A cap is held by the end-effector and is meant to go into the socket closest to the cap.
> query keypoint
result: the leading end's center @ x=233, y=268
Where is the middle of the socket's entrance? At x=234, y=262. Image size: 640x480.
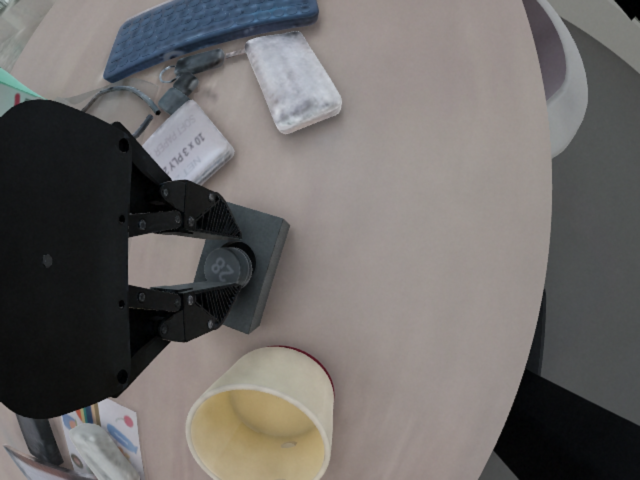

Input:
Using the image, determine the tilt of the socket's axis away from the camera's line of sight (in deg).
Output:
19°
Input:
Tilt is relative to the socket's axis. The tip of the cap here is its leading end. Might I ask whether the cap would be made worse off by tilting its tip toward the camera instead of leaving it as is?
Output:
Yes
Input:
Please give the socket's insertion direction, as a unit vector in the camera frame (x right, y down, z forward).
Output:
[0.04, 0.09, 0.99]
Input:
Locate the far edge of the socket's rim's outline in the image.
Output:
x=214, y=262
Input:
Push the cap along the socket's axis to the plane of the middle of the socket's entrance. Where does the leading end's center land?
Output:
x=235, y=268
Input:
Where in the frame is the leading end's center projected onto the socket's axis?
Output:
x=233, y=262
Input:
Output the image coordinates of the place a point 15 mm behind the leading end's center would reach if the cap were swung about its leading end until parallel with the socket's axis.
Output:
x=226, y=268
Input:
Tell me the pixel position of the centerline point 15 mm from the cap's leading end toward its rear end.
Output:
x=222, y=269
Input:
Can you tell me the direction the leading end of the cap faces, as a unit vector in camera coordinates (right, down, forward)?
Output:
[0.20, 0.06, 0.98]
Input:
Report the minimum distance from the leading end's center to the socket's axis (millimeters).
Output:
4 mm
